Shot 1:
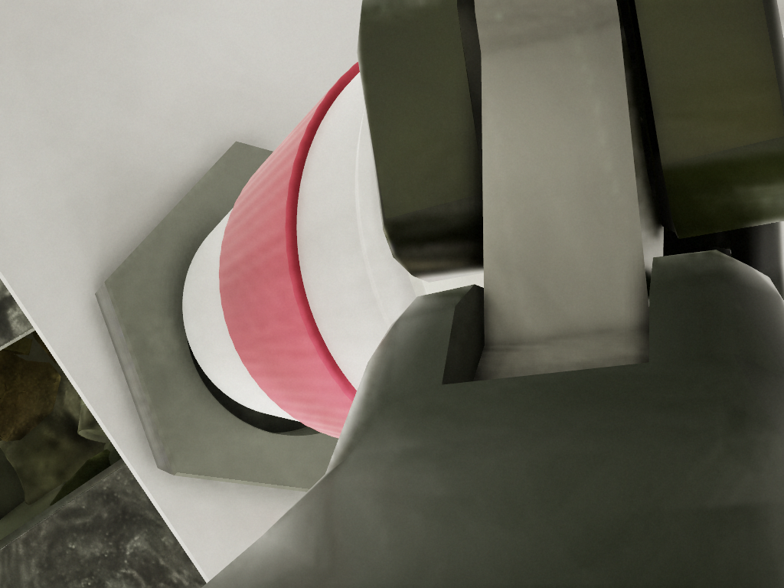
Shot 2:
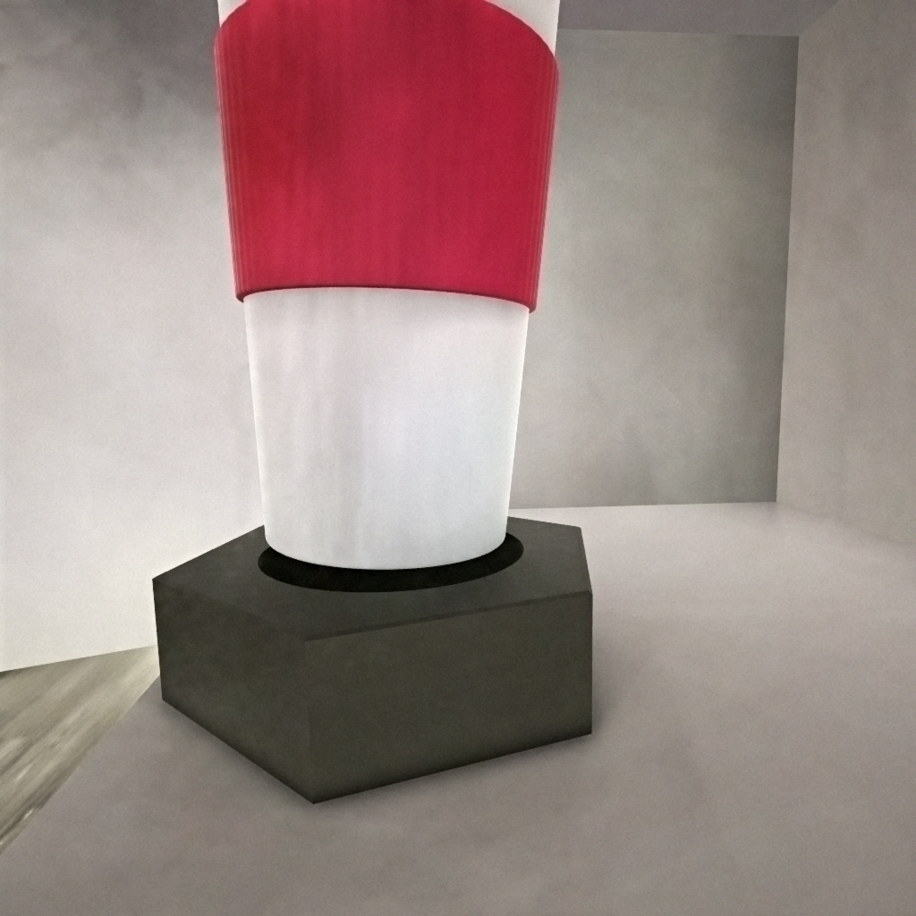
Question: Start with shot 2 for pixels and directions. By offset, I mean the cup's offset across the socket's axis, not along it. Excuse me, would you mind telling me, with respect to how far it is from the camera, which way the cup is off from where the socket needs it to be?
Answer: Too far from the camera

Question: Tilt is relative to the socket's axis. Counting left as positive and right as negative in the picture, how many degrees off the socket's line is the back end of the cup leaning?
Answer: -2°

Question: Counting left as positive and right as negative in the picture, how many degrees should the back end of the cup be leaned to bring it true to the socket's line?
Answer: 2°

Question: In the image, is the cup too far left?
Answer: Yes
